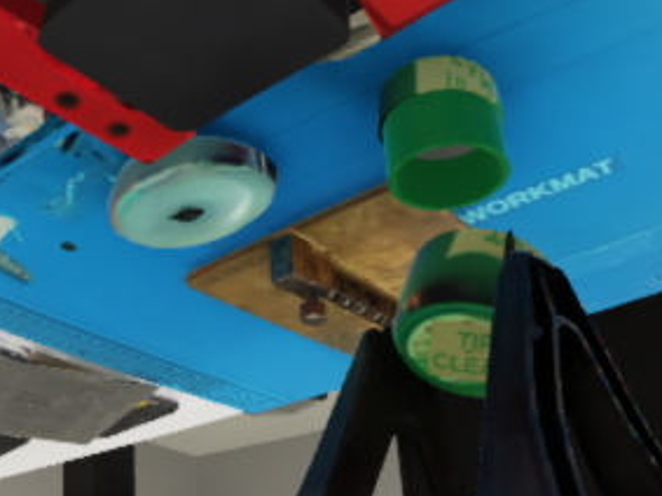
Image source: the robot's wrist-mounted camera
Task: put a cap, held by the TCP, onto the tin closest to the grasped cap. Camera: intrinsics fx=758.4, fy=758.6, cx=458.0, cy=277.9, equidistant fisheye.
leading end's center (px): (484, 286)
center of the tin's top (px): (449, 178)
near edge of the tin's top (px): (442, 142)
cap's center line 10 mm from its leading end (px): (475, 323)
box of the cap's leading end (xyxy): [410, 228, 560, 337]
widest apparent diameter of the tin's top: 123 px
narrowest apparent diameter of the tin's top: 67 px
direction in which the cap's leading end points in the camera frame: [0.18, -0.69, 0.70]
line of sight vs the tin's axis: 57°
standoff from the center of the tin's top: 26.6 mm
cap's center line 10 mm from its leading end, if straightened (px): (492, 333)
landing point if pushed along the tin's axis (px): (465, 173)
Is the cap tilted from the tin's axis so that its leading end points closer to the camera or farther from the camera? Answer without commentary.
farther
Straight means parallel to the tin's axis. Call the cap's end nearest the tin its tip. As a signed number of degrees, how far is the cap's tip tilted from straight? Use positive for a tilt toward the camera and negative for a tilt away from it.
-22°
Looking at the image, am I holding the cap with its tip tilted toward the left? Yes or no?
No
